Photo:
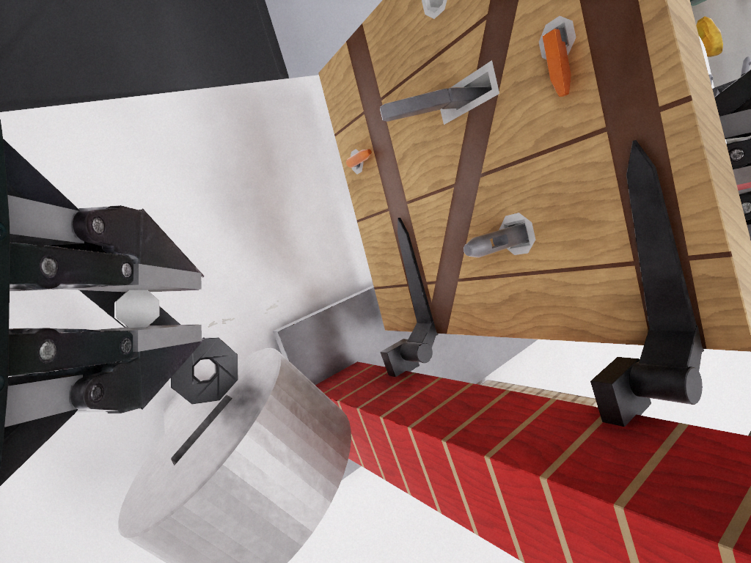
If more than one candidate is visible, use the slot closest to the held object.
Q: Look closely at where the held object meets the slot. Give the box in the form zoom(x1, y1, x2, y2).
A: zoom(20, 200, 330, 510)
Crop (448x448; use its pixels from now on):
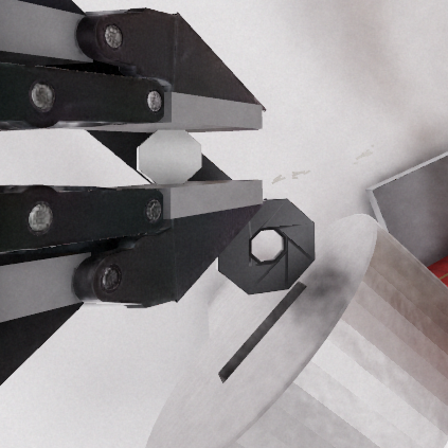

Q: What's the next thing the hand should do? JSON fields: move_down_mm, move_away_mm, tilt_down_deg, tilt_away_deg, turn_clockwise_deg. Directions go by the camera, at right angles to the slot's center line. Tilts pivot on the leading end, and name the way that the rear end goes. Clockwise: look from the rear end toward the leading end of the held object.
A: {"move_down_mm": 17.4, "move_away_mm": -1.7, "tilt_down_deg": 0, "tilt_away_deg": 0, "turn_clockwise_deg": 0}

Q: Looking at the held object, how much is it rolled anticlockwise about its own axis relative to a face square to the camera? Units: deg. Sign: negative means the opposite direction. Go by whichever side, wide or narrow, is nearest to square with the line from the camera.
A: 3
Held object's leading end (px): [300, 273]
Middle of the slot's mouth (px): [263, 329]
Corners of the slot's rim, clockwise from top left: [298, 280], [307, 286], [223, 384], [217, 373]
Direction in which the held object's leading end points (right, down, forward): [0.62, 0.71, 0.33]
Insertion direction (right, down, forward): [0.63, 0.70, 0.34]
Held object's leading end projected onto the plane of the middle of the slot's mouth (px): [305, 277]
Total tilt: 0 degrees
